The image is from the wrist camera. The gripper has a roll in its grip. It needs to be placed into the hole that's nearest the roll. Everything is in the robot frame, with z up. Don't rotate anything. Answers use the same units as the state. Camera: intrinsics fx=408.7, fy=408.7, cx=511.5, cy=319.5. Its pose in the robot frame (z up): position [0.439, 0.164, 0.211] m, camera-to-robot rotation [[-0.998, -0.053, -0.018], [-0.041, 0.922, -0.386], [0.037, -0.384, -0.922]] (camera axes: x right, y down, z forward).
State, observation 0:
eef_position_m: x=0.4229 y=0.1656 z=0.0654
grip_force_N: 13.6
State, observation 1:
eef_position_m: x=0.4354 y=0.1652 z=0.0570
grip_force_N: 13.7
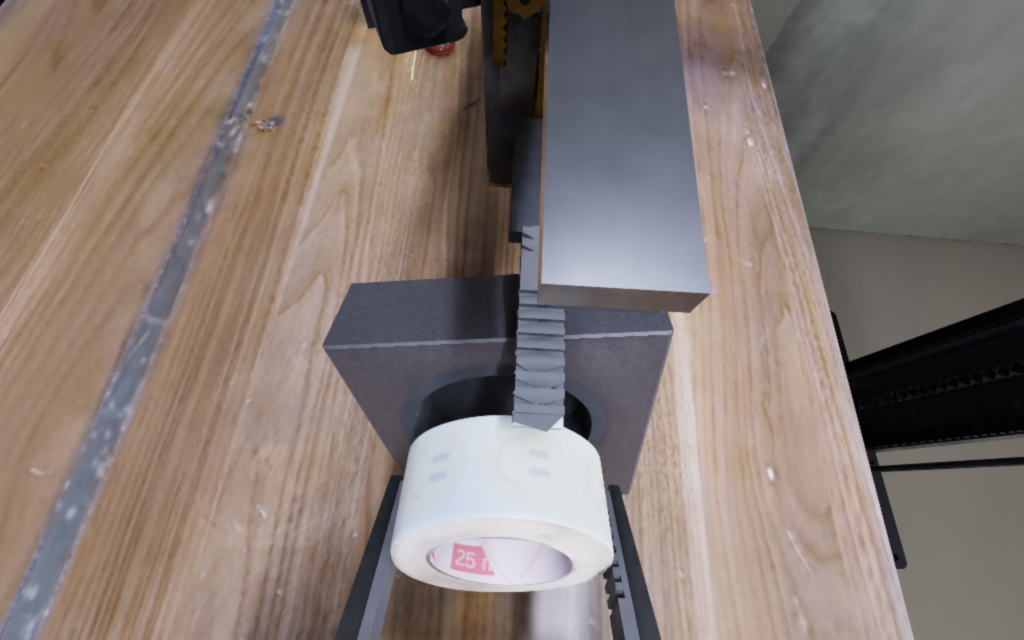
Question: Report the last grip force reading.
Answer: 13.7 N
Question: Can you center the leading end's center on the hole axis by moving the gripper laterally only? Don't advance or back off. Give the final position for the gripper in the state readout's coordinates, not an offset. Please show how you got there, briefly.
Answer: Now at x=0.4354 y=0.1652 z=0.0570
Move by x=0.0007 y=0.0012 z=-0.0029
x: 0.4354 + 0.0007 = 0.4361
y: 0.1652 + 0.0012 = 0.1664
z: 0.0570 - 0.0029 = 0.0541
Answer: x=0.4361 y=0.1664 z=0.0541
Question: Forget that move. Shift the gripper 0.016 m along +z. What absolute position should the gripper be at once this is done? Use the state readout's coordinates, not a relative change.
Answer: x=0.4354 y=0.1652 z=0.0730
